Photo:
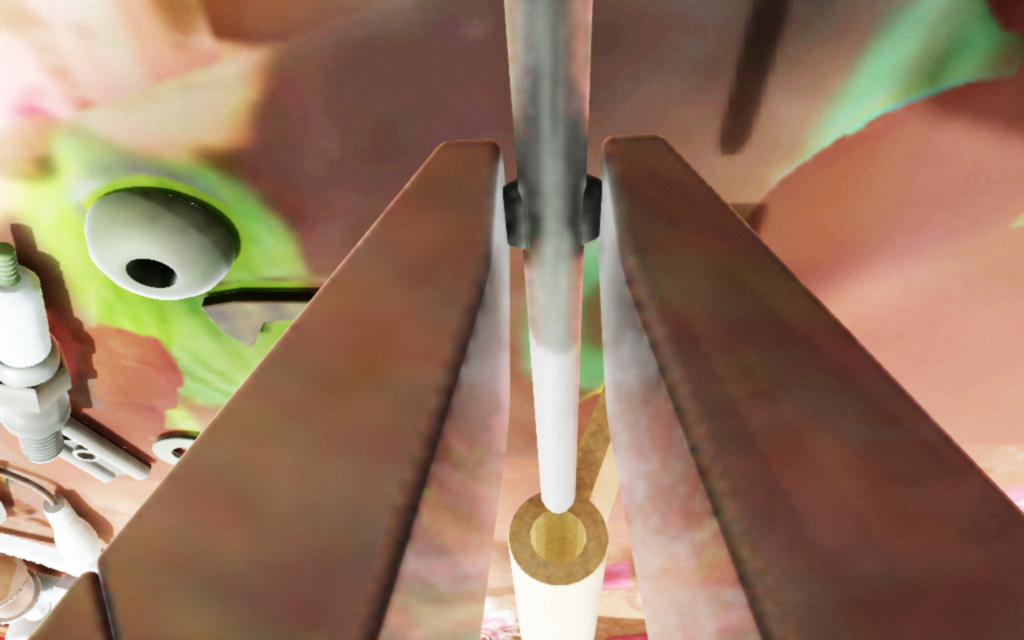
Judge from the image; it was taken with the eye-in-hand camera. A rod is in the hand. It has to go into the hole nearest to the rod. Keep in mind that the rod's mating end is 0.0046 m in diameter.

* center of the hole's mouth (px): (558, 536)
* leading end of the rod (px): (558, 504)
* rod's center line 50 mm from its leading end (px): (554, 330)
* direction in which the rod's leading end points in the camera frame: [0.05, 0.49, 0.87]
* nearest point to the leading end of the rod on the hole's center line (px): (558, 504)
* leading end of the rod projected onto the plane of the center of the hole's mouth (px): (558, 535)
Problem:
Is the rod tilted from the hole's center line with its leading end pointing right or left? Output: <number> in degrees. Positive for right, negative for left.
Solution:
0
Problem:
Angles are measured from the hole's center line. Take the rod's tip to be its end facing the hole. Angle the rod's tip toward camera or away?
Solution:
toward
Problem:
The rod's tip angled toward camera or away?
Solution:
away
